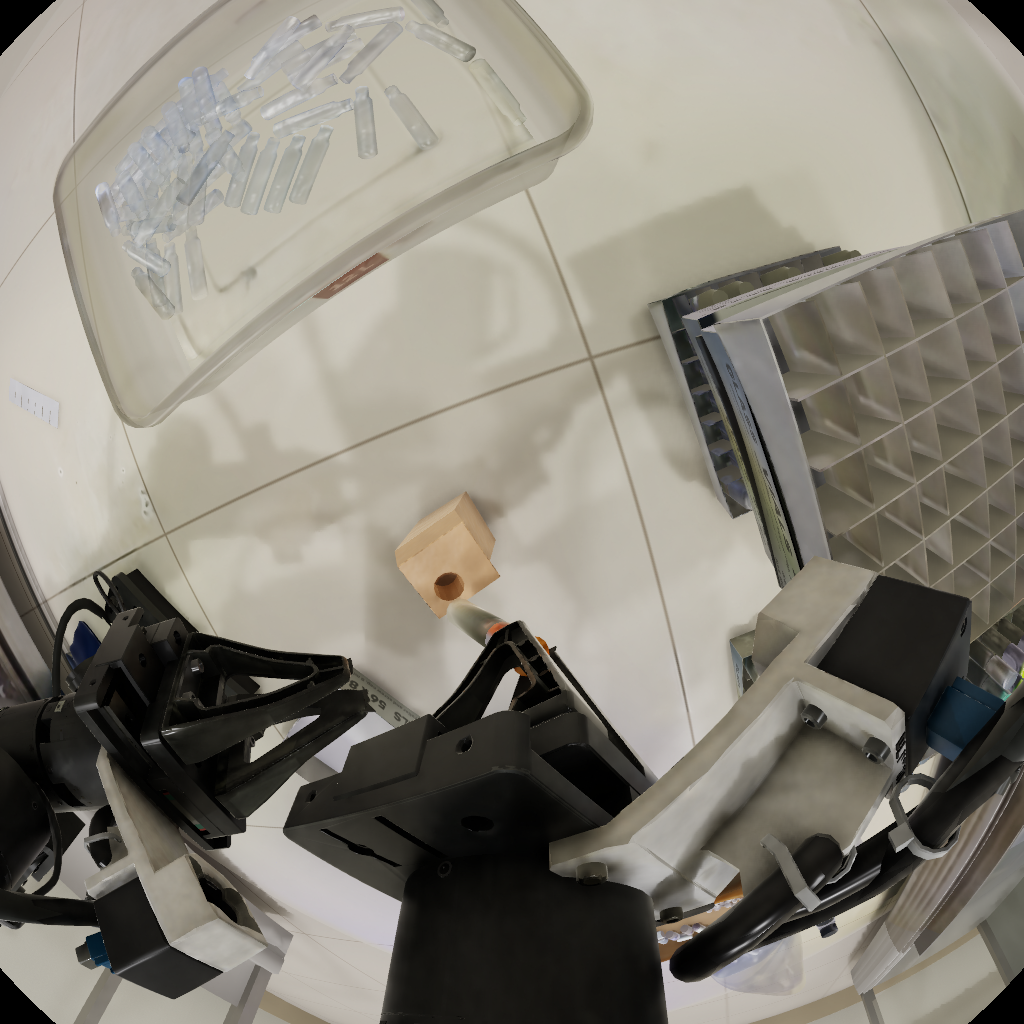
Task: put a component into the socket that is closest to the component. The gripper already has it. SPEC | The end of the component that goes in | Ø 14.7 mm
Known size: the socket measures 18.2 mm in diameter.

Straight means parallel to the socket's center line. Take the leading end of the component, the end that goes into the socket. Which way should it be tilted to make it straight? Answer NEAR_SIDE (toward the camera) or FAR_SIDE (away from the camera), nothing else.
NEAR_SIDE

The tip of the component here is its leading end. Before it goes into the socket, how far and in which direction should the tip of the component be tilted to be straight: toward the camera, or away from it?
9° toward the camera

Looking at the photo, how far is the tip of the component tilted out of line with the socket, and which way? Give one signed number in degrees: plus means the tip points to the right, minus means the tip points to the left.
-13°

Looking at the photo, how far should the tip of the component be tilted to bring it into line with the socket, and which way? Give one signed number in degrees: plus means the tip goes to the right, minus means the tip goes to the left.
13°
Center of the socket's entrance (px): (449, 586)
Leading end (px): (459, 611)
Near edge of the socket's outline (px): (443, 573)
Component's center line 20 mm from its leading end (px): (472, 620)
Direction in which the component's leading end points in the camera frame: [-0.43, -0.02, 0.90]
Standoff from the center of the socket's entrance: 32.3 mm
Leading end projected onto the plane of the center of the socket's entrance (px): (448, 587)
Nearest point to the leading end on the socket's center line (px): (459, 611)
